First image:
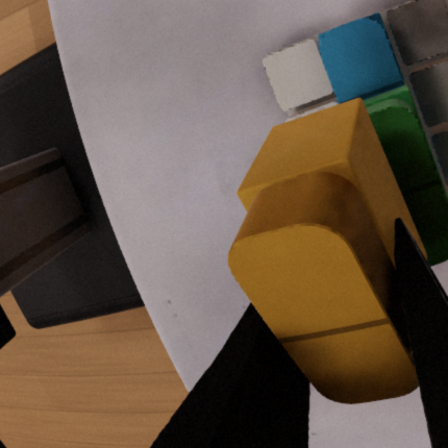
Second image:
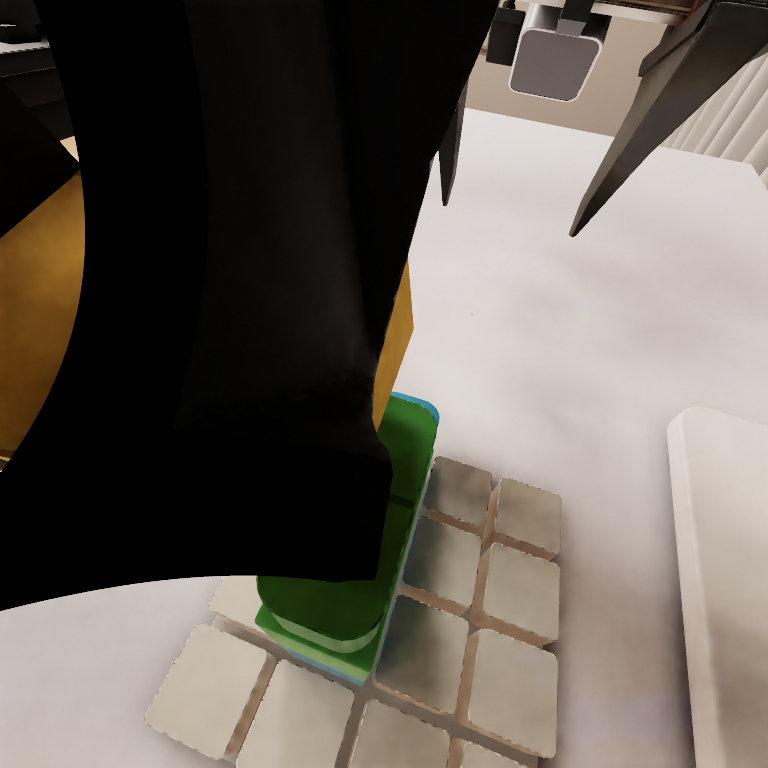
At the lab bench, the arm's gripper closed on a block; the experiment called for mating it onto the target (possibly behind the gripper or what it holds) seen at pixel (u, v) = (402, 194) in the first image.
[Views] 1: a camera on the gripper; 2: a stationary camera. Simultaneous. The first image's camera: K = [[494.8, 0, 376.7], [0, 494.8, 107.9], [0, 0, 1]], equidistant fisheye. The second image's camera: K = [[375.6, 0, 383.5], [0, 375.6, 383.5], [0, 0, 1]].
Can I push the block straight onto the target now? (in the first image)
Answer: Not yet. Tilt the block's back end 2° right and 15° closer to the camera, pivoting on its leading end. Shift the block 15.8 mm right and 2.8 mm farther from the camera. Then slide it straight on.
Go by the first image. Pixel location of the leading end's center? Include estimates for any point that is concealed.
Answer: x=353, y=196
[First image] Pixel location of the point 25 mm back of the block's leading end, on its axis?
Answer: x=345, y=244
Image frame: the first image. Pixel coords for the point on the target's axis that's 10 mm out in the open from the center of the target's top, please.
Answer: x=403, y=204
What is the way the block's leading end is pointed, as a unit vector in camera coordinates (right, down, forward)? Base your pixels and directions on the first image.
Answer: [0.05, -0.38, 0.92]
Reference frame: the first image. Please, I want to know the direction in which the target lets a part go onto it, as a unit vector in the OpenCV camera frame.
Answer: [0.01, -0.14, 0.99]
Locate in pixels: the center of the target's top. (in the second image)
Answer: x=360, y=486
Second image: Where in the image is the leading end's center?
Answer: x=318, y=416
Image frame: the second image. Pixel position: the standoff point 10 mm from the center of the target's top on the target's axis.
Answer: x=361, y=466
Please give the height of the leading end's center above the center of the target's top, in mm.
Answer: 10.8
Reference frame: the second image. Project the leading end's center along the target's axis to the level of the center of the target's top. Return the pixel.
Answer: x=321, y=441
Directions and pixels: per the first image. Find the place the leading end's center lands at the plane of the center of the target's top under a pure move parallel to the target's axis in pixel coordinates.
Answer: x=355, y=186
